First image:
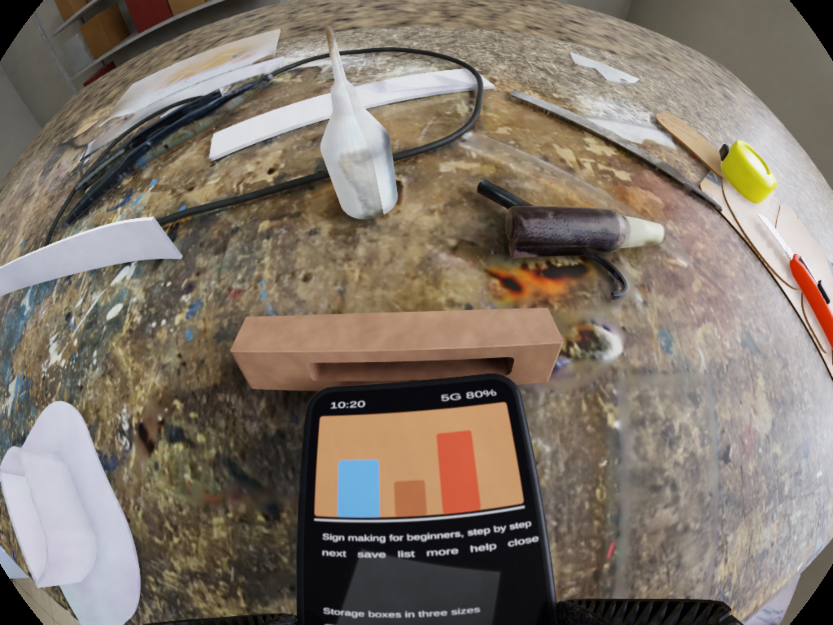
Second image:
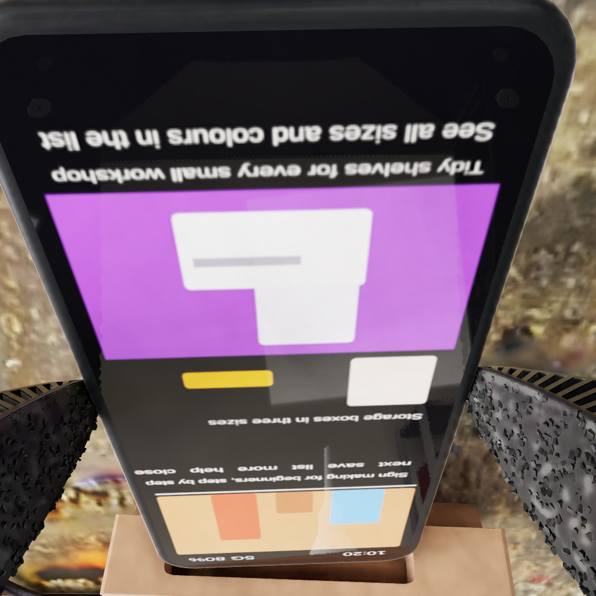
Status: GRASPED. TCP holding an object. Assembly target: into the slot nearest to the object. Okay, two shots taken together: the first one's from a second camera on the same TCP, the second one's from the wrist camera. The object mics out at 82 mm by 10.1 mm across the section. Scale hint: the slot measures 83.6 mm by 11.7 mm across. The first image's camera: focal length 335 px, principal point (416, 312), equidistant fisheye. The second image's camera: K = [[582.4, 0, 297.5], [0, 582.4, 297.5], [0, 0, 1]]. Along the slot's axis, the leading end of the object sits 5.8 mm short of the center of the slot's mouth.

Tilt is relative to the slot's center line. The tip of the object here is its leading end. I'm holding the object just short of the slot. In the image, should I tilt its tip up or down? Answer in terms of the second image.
Up
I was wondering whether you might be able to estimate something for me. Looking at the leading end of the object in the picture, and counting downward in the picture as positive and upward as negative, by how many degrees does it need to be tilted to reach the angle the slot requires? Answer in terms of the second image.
-11°
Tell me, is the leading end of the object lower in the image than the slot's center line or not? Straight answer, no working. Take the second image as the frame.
No
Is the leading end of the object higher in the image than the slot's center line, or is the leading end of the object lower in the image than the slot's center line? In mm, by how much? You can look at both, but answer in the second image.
Higher, 1.6 mm
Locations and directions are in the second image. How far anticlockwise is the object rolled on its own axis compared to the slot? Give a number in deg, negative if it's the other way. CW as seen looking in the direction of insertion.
4
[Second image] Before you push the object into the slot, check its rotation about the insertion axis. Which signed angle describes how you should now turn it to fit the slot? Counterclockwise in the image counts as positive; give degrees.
-4°
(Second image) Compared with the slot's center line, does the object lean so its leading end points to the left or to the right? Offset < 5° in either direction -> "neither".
neither
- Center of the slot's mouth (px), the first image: (410, 371)
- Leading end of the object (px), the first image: (411, 384)
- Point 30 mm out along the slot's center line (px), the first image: (411, 437)
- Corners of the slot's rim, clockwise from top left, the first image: (305, 362), (515, 356), (510, 375), (311, 381)
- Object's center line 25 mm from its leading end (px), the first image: (414, 446)
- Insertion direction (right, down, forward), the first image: [-0.02, -0.64, 0.77]
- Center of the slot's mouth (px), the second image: (289, 560)
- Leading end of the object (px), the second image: (289, 551)
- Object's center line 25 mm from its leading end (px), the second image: (287, 517)
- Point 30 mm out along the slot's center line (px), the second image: (290, 539)
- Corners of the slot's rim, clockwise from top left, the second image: (168, 537), (412, 546), (415, 584), (162, 574)
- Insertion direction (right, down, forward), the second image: [-0.02, 0.58, 0.82]
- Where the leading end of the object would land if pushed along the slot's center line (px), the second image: (289, 555)
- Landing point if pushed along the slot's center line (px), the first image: (411, 373)
